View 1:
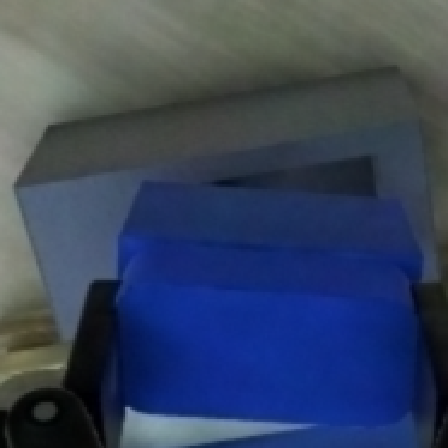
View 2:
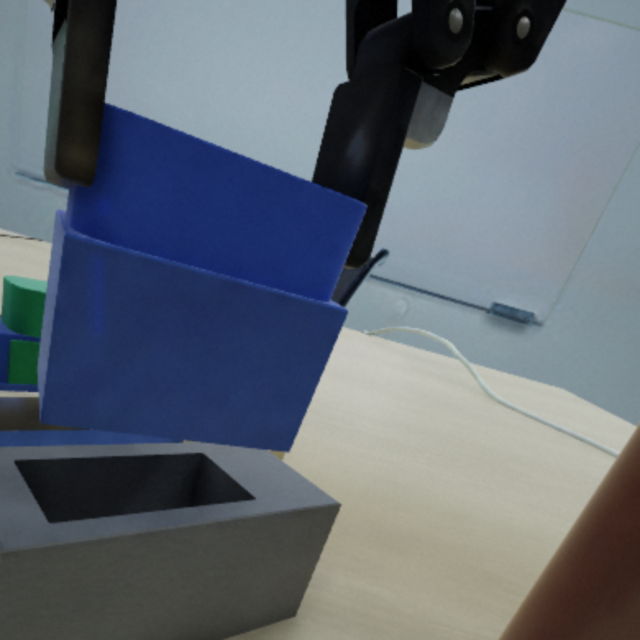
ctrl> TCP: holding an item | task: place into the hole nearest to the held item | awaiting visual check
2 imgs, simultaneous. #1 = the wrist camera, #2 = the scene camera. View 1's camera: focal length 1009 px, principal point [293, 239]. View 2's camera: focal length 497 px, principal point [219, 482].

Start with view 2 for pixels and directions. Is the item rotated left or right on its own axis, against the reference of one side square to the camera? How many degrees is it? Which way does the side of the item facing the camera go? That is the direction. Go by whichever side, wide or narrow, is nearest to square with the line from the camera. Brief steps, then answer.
Across its leading end, its midline runs from [38, 392] to [268, 424]
Square to the camera, that would run from [44, 376] to [277, 441]
So it's rolled about 19° right
So: right, 19 degrees
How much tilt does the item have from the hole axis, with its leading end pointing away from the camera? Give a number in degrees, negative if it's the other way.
4
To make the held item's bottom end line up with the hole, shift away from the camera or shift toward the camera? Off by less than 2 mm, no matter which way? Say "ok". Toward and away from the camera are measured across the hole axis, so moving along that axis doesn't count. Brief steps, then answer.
View 2: leading end at [164, 410], hole at [141, 480]
View 1: leading end at [267, 250], hole at [268, 228]
Let g be the gap along the axis, d the offset away from view 2's camera, and s the offset to the right in view 2
s ≈ 2.2 mm
In view 2 it looks 19.3 mm out along the axis: 0.89 g + 0.46 d = 19.3
In view 1 it looks 5.4 mm out along the axis: 0.42 g + 0.84 d - 0.35 s = 5.4
Solving: g = 24.1 mm, d = -4.7 mm
So: away
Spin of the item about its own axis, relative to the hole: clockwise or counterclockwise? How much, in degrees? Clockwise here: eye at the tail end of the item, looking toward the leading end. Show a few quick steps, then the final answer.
Across its leading end, its midline runs from [38, 392] to [268, 424]
Matched to the hole, that would run from [44, 408] to [255, 411]
So it's rolled about 15° clockwise
So: clockwise, 15 degrees
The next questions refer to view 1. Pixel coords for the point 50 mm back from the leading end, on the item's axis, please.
[266, 339]
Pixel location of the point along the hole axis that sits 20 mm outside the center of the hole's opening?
[268, 261]
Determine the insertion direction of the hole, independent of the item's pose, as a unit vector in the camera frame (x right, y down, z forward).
[-0.03, -0.43, 0.90]
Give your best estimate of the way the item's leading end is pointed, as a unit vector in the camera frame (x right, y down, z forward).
[-0.02, -0.35, 0.94]
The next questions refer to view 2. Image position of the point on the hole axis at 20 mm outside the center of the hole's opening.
[154, 417]
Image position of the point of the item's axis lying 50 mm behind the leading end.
[220, 200]
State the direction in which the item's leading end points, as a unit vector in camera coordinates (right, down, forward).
[-0.29, 0.82, 0.49]
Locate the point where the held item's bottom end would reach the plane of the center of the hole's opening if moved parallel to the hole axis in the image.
[148, 490]
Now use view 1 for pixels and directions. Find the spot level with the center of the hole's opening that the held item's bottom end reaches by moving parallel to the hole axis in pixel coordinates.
[266, 210]
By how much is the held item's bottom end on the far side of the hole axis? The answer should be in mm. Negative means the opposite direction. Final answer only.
-5.2
